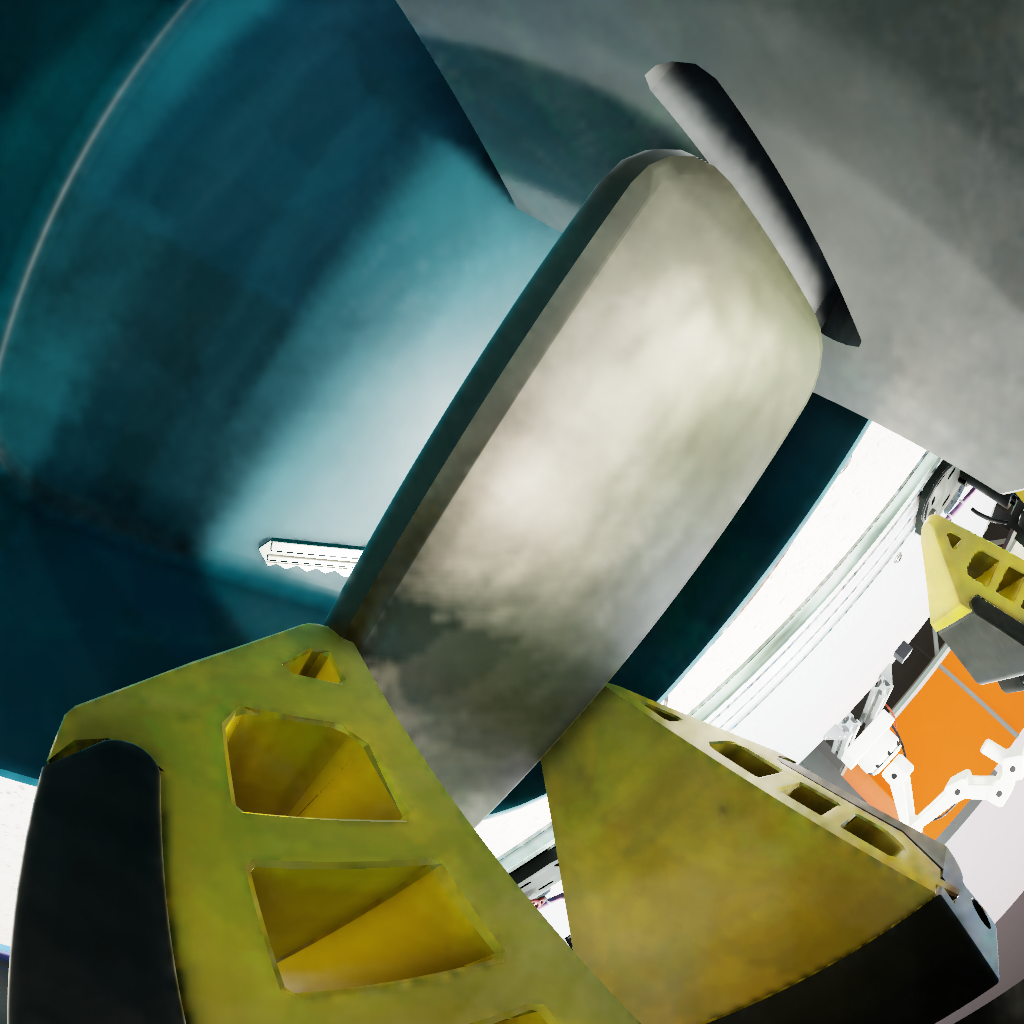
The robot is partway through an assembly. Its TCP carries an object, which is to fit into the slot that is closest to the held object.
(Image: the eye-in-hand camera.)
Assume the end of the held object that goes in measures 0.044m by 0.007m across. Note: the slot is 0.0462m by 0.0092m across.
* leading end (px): (765, 247)
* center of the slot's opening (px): (779, 226)
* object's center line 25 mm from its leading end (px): (660, 412)
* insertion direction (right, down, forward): [0.57, -0.80, -0.20]
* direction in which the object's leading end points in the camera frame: [0.54, -0.82, -0.21]
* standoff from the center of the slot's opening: 1.1 mm
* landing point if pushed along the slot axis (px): (769, 241)
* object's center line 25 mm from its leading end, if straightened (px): (654, 408)
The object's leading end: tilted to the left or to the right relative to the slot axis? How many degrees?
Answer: 2° left
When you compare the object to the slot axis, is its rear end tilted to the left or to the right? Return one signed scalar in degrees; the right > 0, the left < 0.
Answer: 2
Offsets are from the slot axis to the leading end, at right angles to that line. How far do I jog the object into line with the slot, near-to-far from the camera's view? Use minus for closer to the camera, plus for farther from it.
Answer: -4.6 mm
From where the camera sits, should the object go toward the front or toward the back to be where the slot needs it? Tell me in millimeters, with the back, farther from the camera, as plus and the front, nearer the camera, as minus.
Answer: -4.6 mm
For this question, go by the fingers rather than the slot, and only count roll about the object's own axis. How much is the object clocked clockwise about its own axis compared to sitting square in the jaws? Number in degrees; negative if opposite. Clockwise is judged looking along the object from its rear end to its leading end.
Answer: 0
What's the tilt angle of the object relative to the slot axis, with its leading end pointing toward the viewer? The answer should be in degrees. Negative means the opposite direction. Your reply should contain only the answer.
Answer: 0
